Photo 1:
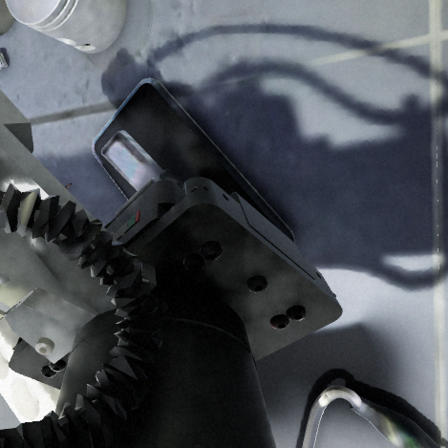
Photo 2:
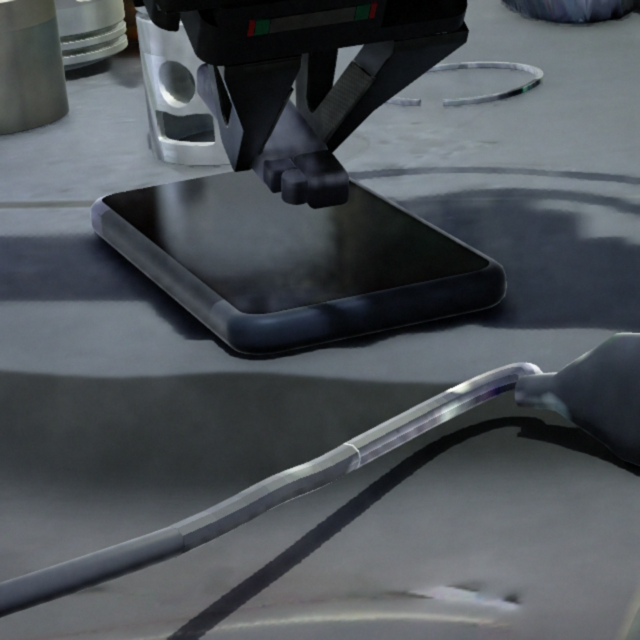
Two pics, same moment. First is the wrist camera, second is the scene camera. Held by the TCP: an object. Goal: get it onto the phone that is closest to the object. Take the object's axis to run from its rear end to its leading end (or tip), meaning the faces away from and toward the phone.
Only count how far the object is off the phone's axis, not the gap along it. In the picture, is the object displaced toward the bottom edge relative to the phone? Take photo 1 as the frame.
No
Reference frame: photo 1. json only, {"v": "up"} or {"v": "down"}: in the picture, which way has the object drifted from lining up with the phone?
{"v": "up"}
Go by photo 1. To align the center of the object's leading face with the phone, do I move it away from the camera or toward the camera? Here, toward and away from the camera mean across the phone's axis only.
toward
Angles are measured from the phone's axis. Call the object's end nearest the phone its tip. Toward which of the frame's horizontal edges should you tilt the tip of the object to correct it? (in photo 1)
Toward the bottom edge
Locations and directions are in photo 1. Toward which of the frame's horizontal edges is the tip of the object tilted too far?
Toward the top edge
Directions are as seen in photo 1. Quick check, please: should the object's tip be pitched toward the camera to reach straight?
Yes
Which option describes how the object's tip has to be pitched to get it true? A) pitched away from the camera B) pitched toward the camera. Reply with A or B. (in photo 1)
B
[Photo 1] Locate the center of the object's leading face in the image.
[158, 183]
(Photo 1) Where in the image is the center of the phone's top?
[176, 188]
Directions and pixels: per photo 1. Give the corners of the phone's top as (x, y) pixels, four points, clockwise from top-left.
[146, 72], [299, 245], [207, 306], [87, 147]
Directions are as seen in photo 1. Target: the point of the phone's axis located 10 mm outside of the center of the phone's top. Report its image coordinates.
[170, 190]
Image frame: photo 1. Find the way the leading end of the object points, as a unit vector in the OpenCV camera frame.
[0.27, -0.29, 0.92]
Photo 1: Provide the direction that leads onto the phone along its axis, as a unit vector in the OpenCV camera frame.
[0.46, -0.10, 0.88]
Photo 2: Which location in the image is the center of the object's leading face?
[269, 148]
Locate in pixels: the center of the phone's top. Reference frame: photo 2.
[281, 228]
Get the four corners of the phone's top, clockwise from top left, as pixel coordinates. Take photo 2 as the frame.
[84, 196], [314, 153], [513, 266], [240, 322]
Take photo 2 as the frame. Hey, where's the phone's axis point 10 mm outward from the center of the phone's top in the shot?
[277, 194]
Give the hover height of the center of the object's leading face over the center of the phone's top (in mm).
21.8 mm
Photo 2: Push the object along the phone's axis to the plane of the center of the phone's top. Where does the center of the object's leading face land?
[277, 223]
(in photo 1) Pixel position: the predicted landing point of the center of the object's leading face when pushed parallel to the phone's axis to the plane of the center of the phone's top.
[172, 181]
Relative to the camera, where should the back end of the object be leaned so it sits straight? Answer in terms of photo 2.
Away from the camera
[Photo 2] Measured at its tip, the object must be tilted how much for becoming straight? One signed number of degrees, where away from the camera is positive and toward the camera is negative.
-14°
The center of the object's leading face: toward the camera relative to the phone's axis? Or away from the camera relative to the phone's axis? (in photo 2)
away
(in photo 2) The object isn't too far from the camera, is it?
Yes, it is.
